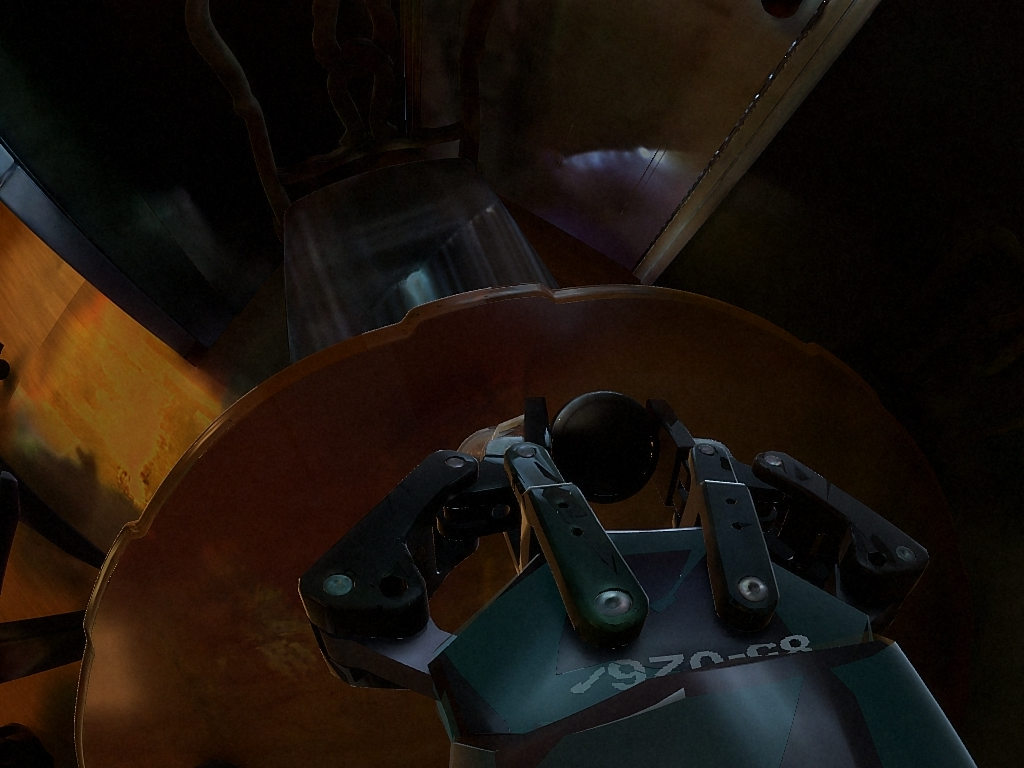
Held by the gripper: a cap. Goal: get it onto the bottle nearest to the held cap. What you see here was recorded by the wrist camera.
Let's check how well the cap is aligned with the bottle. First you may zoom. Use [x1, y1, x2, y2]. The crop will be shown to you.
[440, 300, 700, 560]
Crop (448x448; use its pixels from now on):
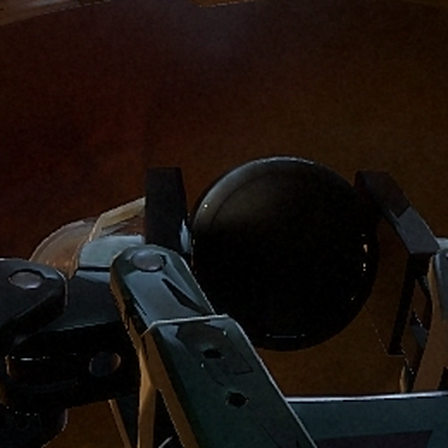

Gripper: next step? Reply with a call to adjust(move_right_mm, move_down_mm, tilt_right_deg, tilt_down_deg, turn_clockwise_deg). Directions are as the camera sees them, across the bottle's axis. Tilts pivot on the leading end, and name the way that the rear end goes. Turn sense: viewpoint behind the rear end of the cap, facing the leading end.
adjust(-19.4, -1.5, 7, -15, 0)

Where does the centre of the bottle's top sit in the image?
x=147, y=259

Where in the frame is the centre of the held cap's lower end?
x=268, y=246

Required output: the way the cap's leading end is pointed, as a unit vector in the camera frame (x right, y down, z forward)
[-0.02, 0.04, 1.00]

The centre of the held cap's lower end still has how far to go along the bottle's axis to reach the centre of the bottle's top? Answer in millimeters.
Can't tell exactly when looking along the axis: probably 12 to 32 mm. A side view would settle it.

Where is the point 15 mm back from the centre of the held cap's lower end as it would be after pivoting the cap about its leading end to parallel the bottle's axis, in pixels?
x=294, y=232

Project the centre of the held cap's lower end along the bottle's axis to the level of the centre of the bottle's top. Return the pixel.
x=230, y=267
